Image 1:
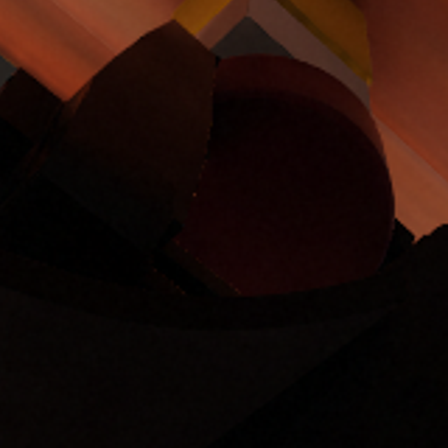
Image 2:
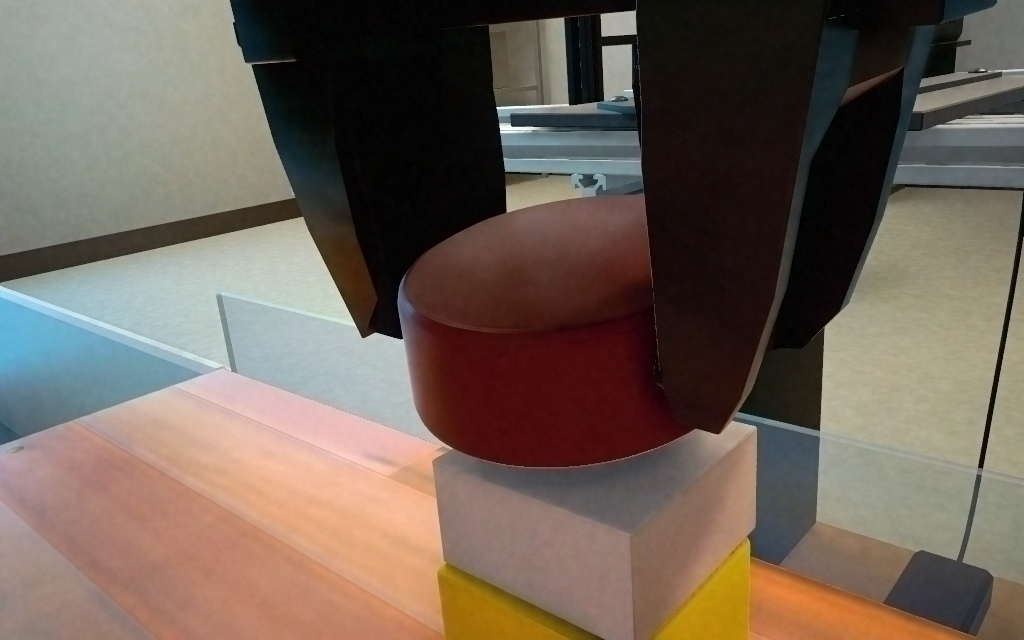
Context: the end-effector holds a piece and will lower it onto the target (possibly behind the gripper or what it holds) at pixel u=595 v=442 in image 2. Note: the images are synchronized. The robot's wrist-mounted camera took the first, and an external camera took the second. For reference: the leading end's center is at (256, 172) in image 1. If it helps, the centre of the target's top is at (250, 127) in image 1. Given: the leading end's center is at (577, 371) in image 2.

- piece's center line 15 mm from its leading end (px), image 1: (261, 220)
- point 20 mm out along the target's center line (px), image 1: (241, 200)
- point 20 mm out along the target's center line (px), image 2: (587, 286)
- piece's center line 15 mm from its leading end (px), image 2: (559, 260)
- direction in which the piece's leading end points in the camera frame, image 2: [0.17, 0.88, 0.44]
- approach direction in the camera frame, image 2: [0.08, 0.95, 0.30]
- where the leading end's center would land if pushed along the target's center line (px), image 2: (580, 432)
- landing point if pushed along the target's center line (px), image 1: (259, 144)

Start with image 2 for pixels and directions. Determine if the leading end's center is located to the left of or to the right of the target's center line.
left

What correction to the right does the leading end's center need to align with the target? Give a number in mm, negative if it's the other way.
1.8

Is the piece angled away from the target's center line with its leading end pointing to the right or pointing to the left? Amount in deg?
right, 5°

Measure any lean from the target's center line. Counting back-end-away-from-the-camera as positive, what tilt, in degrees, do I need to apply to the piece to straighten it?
9 degrees

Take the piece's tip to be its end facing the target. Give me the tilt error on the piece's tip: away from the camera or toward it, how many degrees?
Away from the camera, 9°

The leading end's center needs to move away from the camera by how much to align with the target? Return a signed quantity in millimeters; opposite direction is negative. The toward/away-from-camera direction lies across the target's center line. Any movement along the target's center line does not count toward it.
-3.1

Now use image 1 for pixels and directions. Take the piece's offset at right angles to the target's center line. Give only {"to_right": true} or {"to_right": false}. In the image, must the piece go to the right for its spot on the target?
{"to_right": false}

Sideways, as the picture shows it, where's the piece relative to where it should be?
Too far right

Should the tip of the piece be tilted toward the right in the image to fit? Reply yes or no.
yes

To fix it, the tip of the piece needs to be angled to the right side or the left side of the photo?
It needs to be angled to the right side.
